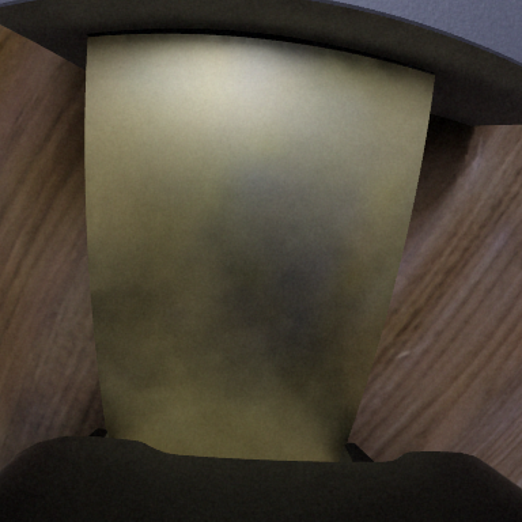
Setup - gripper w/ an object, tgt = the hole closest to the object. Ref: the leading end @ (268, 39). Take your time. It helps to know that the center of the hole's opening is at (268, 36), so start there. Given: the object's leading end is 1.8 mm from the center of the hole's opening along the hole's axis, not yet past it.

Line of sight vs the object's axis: 78 deg
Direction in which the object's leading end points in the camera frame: [0.08, -0.84, -0.54]
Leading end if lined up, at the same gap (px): (267, 43)
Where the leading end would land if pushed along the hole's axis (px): (268, 32)
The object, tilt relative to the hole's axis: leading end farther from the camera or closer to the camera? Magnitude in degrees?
Closer, 6 deg
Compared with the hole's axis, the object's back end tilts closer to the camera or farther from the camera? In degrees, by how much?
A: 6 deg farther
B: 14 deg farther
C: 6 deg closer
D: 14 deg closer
A
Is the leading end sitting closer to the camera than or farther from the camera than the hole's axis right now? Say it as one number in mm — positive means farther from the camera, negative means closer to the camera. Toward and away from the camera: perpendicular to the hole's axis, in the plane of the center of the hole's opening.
-3
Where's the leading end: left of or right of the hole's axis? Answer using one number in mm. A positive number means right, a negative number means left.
0
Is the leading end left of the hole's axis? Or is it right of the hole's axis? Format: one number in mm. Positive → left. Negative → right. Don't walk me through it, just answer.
0
